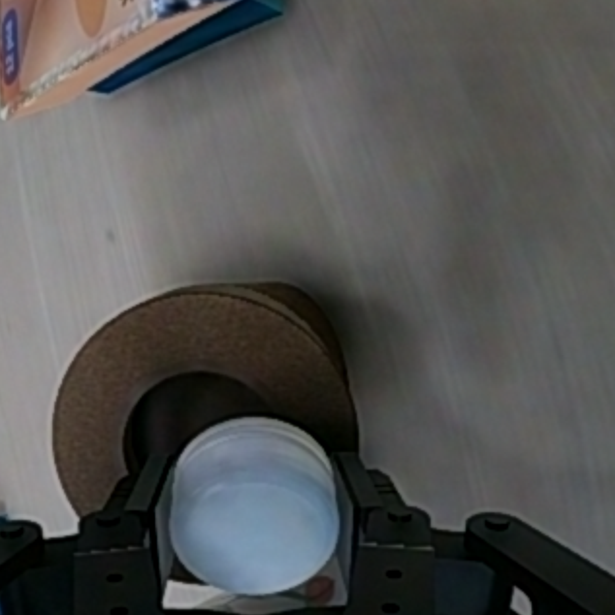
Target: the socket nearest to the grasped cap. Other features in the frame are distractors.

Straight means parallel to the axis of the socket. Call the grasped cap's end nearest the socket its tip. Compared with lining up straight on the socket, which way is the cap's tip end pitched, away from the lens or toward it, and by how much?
Toward the lens, 13°

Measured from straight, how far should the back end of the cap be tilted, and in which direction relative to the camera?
13°, toward the camera

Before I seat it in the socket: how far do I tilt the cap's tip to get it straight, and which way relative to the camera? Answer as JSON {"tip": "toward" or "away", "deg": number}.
{"tip": "away", "deg": 13}

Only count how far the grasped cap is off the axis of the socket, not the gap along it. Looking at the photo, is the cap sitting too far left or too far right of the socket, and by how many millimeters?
Too far right, 14.7 mm

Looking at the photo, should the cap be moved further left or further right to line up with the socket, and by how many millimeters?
Further left, 14.7 mm

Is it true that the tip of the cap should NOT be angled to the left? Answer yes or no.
yes

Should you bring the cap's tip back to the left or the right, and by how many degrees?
The right, 3°

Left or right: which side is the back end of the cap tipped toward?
Right

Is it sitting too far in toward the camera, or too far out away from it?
Too far out away from it
